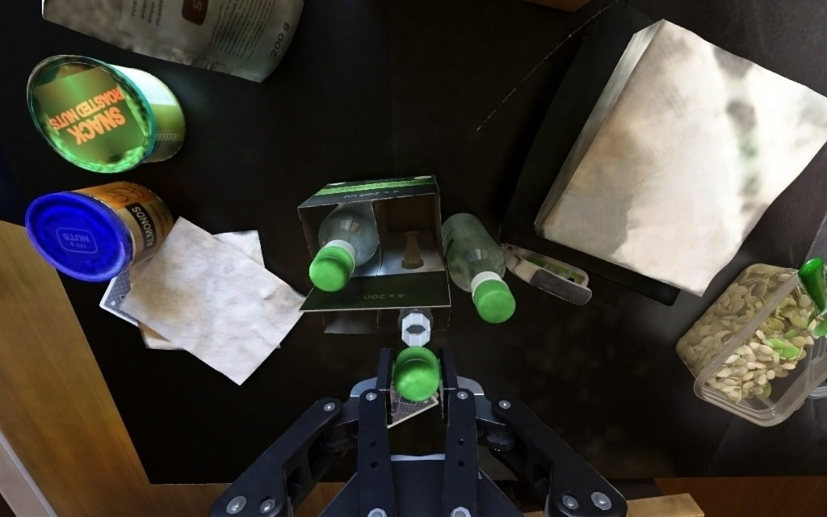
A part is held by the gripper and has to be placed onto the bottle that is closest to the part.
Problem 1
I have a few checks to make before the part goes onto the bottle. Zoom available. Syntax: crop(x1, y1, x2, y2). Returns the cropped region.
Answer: crop(370, 280, 480, 390)
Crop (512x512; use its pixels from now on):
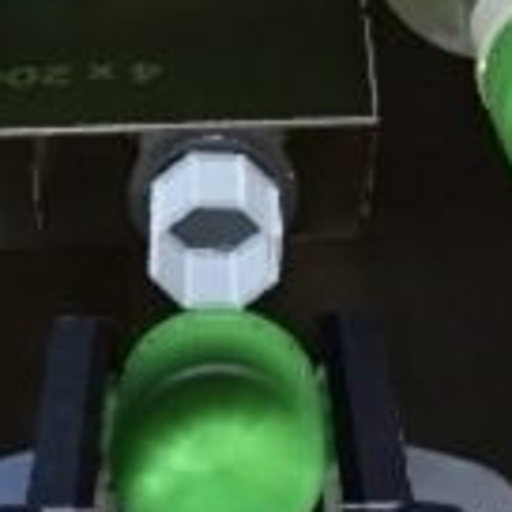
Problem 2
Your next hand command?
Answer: Tilt the part's rear end 15 deg farther from the camera, pivoting on its leading end. Shift the part 2 mm farther from the camera. Then push it straight on.
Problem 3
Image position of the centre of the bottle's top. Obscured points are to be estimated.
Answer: [215, 255]
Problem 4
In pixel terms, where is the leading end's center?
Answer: [218, 404]
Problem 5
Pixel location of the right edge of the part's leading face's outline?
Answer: [319, 401]
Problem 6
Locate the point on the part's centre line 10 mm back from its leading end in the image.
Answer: [218, 440]
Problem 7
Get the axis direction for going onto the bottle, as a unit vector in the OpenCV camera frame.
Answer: [-0.01, -0.37, 0.93]
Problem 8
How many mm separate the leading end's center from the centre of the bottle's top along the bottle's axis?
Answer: 35 mm
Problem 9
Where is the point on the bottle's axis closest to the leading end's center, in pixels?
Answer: [220, 415]
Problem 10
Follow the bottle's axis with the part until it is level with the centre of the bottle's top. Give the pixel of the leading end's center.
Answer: [213, 245]
